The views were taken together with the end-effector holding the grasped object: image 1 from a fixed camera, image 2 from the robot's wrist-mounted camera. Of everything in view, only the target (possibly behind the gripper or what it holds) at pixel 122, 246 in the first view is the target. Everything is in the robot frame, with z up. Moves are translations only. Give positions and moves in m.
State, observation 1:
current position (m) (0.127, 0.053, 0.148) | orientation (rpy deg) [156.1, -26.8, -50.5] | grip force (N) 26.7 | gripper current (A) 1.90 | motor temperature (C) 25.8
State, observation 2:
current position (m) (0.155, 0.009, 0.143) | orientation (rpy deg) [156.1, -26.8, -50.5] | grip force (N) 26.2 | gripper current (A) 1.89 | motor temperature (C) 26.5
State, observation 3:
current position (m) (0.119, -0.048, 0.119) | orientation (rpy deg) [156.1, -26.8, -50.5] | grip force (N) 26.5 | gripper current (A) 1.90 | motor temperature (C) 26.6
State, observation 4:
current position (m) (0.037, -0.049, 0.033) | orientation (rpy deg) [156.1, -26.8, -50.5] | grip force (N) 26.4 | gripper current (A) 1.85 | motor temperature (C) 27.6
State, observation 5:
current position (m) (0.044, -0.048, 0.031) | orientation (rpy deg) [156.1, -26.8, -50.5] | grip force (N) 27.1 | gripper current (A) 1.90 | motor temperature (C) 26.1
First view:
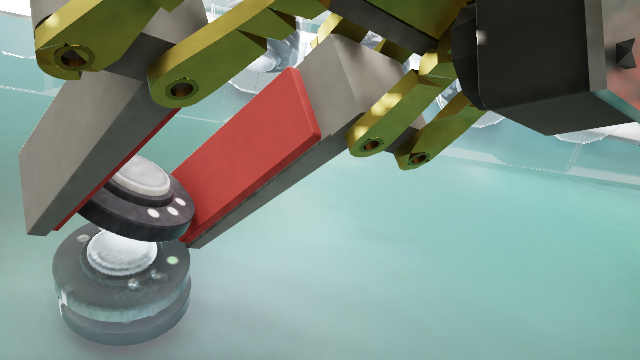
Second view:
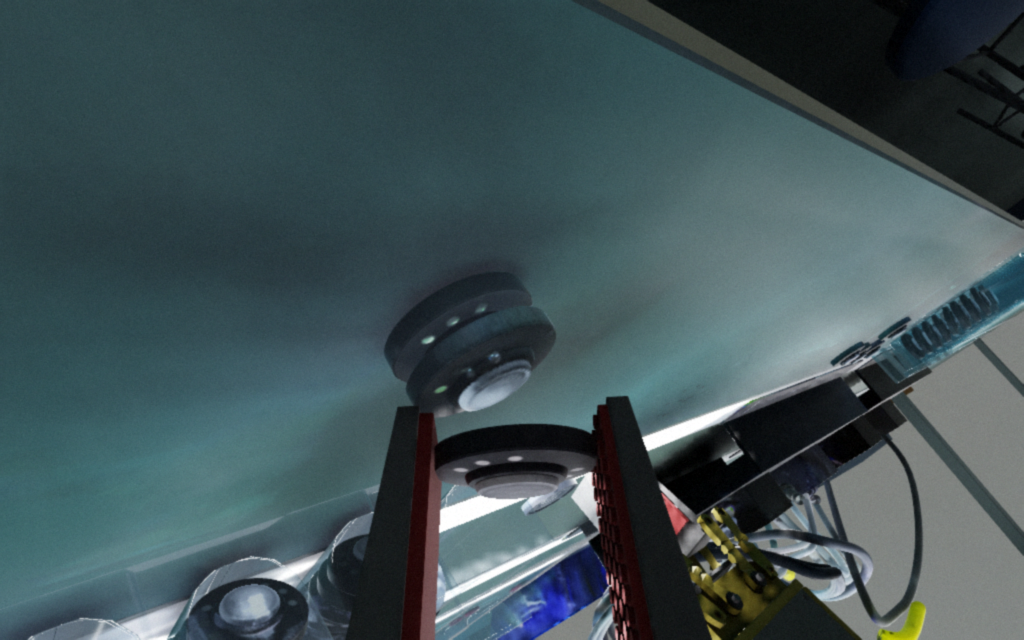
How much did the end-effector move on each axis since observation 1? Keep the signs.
(-0.083, -0.101, -0.117)
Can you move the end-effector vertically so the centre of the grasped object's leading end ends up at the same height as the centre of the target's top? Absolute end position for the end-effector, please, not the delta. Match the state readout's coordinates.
(0.044, -0.048, 0.019)
